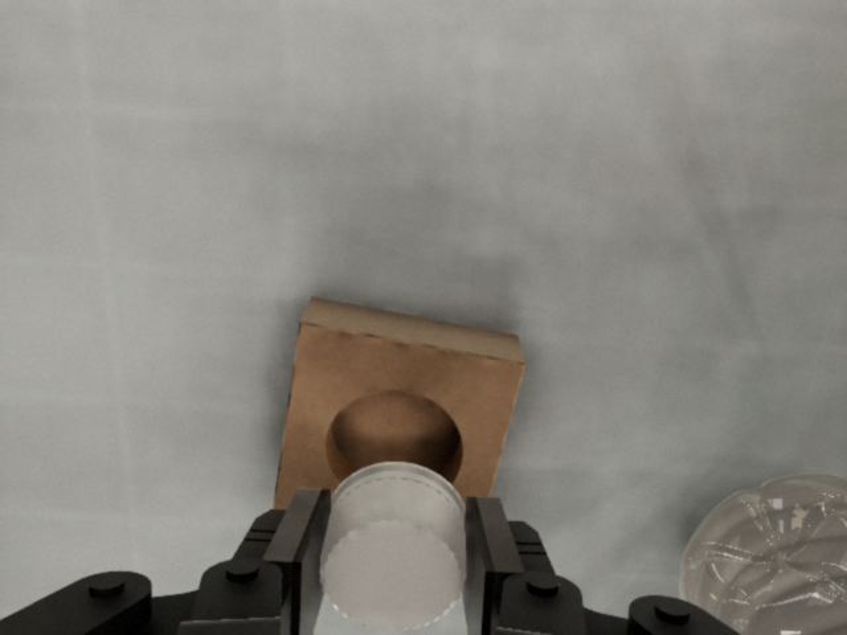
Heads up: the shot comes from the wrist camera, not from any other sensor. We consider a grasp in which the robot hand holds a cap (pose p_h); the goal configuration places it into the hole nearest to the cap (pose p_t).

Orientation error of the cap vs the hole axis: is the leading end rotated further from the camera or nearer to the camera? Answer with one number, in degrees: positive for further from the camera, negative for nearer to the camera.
3
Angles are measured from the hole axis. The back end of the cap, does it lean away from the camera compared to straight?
No
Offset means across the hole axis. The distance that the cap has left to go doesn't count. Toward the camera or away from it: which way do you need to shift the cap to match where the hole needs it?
Toward
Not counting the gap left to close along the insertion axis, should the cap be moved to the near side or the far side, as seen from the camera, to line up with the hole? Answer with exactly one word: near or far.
near
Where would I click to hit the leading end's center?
(397, 524)
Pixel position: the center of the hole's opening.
(394, 451)
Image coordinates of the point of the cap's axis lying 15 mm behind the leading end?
(394, 567)
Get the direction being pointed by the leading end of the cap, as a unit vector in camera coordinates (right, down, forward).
[0.01, -0.30, 0.96]
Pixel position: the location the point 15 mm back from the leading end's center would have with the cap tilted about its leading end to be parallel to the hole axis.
(394, 571)
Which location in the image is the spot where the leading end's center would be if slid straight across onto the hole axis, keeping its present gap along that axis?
(389, 508)
